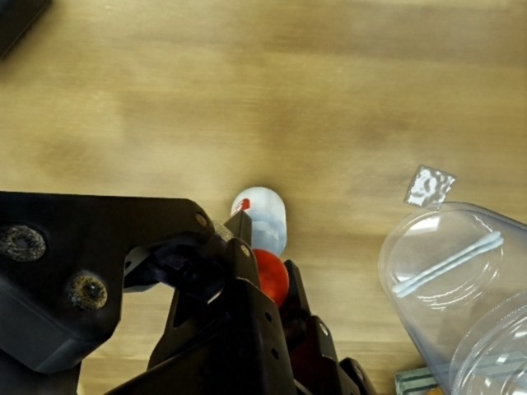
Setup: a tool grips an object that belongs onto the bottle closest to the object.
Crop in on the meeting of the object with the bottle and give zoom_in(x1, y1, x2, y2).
zoom_in(180, 200, 330, 350)
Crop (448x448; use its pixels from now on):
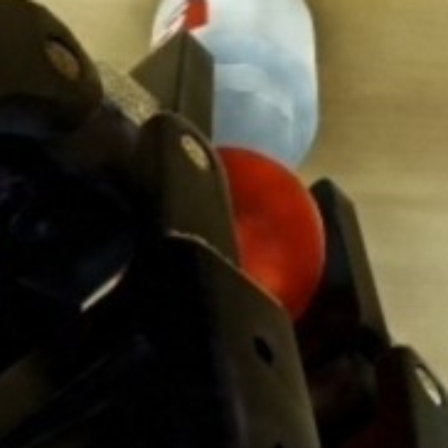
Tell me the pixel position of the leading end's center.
(218, 236)
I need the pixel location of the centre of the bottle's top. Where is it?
(228, 150)
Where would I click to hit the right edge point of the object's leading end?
(322, 239)
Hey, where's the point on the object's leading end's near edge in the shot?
(222, 143)
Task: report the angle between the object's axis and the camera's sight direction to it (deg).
35 degrees
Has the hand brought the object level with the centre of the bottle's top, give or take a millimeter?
No
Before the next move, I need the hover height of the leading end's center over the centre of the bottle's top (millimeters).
18 mm
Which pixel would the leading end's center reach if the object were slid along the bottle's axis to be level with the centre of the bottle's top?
(221, 171)
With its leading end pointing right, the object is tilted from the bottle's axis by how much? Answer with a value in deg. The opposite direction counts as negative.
-1
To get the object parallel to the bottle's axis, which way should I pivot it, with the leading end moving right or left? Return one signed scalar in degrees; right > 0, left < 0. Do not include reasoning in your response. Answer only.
1
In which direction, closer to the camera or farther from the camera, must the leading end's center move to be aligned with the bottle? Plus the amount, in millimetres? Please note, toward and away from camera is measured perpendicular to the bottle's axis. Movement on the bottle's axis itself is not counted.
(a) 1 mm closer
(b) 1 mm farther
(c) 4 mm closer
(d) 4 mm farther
c
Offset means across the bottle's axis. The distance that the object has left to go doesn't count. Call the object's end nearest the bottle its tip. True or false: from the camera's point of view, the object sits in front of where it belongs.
False
